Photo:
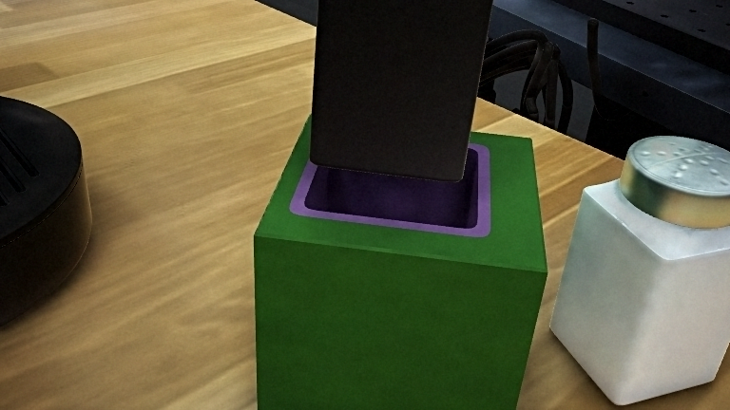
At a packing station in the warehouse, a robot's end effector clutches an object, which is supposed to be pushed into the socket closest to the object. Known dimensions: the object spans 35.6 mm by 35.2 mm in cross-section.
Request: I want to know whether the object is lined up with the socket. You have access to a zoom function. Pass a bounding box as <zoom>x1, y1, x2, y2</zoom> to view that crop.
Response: <zoom>200, 0, 580, 380</zoom>
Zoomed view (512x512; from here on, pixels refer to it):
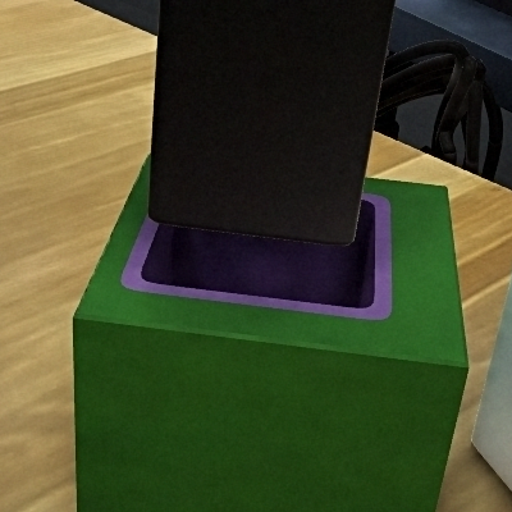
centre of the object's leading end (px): [255, 196]
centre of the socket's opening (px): [265, 237]
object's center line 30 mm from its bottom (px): [274, 35]
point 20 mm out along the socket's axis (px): [275, 139]
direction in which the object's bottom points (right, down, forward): [-0.09, 0.86, 0.49]
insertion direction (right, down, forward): [-0.06, 0.84, 0.53]
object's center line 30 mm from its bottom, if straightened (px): [269, 37]
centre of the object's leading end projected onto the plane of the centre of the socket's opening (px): [252, 234]
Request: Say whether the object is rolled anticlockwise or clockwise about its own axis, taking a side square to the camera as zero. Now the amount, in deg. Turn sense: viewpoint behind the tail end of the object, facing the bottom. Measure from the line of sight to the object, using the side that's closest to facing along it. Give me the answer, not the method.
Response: clockwise, 1°
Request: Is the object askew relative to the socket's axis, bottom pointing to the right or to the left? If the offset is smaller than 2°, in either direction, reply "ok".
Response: ok
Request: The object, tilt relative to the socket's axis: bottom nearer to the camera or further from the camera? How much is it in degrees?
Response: nearer, 3°
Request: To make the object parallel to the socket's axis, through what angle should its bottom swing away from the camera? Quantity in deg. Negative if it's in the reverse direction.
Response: +3
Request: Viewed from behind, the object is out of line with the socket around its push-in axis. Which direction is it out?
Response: Counterclockwise
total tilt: 3°
